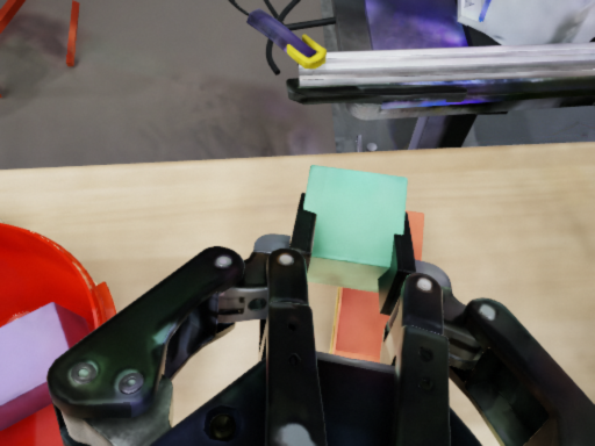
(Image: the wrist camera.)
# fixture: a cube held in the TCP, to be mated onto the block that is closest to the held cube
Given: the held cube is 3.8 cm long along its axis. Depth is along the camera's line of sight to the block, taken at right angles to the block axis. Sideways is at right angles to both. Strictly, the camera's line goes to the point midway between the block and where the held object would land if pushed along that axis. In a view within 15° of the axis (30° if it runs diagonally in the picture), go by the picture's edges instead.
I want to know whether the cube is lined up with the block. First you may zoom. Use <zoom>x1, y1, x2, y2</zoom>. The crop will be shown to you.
<zoom>190, 146, 490, 446</zoom>
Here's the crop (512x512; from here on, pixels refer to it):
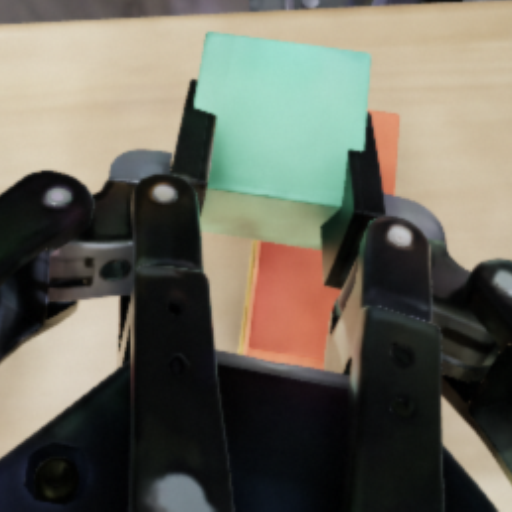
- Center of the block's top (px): (329, 222)
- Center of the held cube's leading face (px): (259, 172)
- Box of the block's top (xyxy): [247, 95, 401, 371]
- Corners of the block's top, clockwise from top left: (280, 95), (401, 113), (386, 371), (247, 347)
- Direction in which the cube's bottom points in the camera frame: [-0.01, 0.36, 0.93]
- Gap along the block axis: 26.7 mm
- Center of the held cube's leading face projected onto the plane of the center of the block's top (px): (253, 208)
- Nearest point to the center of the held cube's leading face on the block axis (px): (345, 188)
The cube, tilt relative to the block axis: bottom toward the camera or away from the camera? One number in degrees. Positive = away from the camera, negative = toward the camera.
3
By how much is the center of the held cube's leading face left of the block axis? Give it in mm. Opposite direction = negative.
21.9
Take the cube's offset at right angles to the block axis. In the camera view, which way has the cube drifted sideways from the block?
To the left
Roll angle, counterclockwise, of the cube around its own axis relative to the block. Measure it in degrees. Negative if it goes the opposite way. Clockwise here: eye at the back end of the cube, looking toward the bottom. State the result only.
1
